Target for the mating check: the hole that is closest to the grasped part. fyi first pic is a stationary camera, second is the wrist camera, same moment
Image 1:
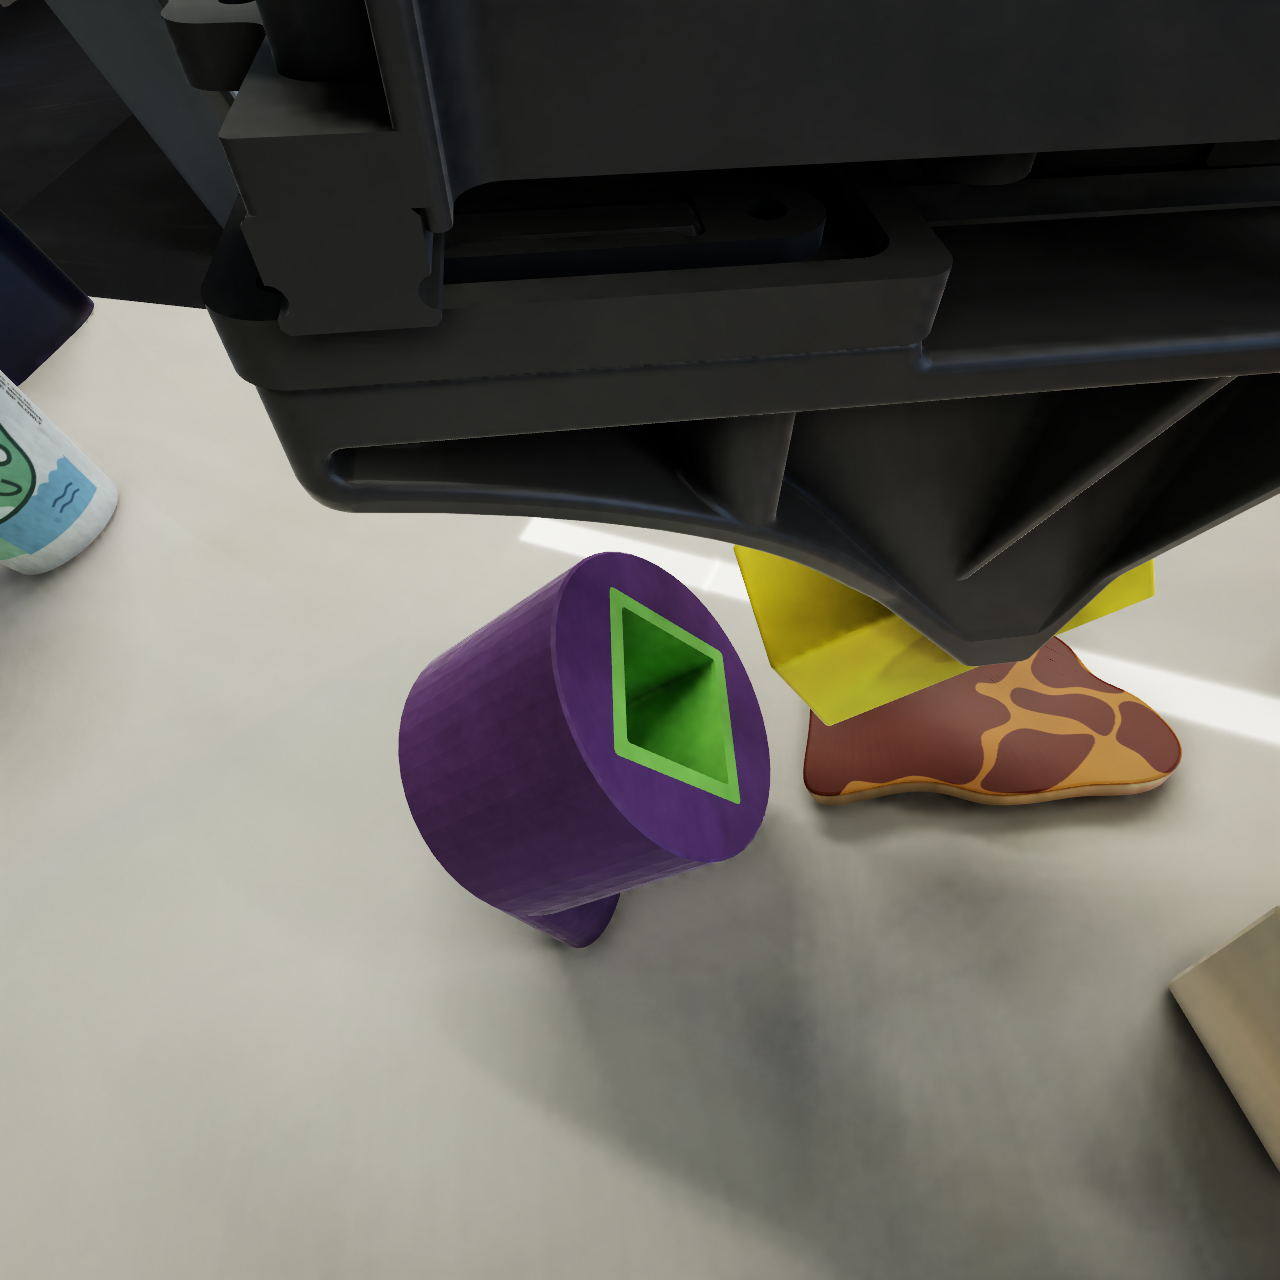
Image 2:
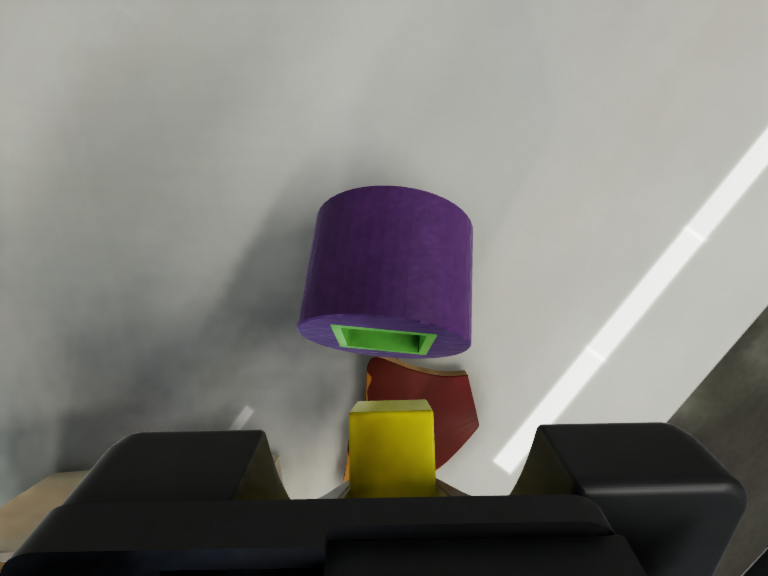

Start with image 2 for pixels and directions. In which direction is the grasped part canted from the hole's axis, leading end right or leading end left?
left
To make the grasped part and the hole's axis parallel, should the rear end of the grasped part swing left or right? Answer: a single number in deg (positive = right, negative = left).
-7
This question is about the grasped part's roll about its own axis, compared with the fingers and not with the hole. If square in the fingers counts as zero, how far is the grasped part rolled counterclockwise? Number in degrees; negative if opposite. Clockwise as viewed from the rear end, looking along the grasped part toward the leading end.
2
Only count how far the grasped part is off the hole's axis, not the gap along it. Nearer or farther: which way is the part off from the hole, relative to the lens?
Farther
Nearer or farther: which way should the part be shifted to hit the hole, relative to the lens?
Nearer
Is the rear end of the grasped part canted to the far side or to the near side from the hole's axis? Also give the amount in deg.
far side, 12°
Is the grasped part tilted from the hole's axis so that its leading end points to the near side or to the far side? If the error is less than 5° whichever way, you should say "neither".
near side
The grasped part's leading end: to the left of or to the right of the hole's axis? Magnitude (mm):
right, 5.3 mm
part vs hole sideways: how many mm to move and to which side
5.3 mm, left
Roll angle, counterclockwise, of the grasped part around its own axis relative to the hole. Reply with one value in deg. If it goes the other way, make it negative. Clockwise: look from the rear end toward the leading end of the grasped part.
2
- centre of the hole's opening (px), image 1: (675, 696)
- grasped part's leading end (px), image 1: (779, 638)
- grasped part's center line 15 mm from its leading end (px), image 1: (852, 604)
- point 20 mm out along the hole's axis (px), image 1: (756, 657)
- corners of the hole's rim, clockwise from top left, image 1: (621, 605), (714, 659), (728, 785), (627, 741)
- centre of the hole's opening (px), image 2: (383, 341)
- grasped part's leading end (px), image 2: (391, 405)
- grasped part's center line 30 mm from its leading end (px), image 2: (394, 490)
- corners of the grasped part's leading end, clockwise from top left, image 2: (357, 400), (426, 399), (433, 410), (348, 412)
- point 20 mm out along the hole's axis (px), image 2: (378, 394)
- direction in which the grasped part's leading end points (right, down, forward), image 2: [-0.03, -0.99, 0.16]
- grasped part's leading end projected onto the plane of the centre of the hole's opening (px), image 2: (396, 345)
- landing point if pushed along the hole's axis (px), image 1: (689, 682)
